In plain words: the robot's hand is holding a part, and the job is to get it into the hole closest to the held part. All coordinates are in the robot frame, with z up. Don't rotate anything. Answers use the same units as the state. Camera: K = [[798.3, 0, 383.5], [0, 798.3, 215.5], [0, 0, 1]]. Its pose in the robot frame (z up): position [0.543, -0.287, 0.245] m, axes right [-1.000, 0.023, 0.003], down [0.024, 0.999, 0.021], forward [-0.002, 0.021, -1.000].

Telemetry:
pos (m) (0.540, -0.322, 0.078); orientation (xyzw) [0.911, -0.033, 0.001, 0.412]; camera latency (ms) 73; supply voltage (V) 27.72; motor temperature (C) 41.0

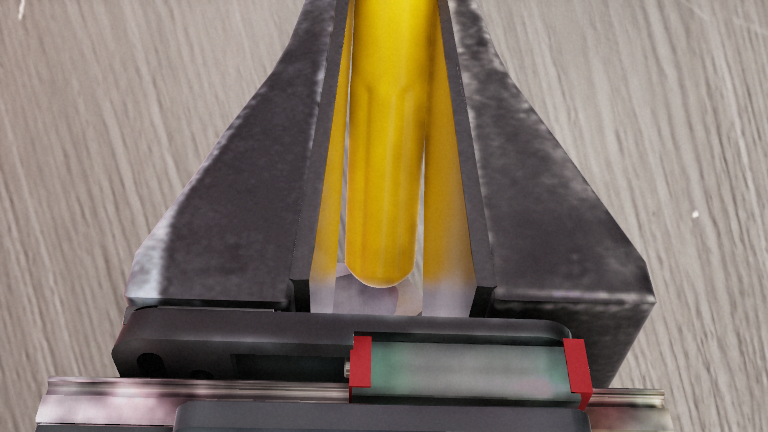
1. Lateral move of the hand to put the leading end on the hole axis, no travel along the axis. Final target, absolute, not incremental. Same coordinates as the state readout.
(0.546, -0.321, 0.081)
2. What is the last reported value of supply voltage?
27.72 V
